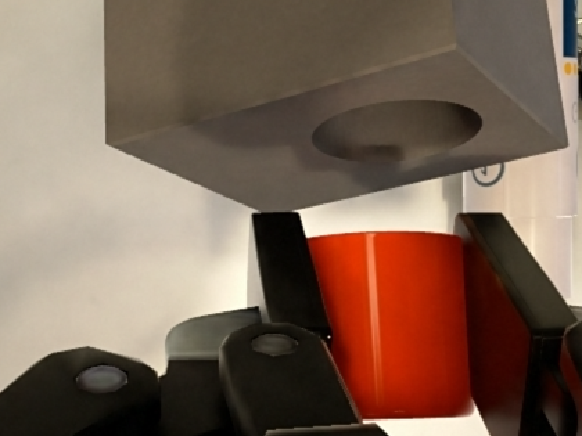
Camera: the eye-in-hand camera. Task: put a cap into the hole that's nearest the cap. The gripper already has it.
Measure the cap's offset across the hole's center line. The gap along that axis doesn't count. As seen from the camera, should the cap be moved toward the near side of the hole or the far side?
far
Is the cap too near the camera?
Yes
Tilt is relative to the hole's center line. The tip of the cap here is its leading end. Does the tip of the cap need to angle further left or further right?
Further left
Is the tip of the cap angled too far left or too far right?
Too far right
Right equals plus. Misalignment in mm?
-5 mm
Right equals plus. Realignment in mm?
5 mm
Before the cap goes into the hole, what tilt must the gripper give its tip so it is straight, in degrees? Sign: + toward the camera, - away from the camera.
-7.2°
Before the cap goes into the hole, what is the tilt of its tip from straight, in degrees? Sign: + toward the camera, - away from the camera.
+7.2°
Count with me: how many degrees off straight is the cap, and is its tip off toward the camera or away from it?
7.2 degrees, toward the camera.
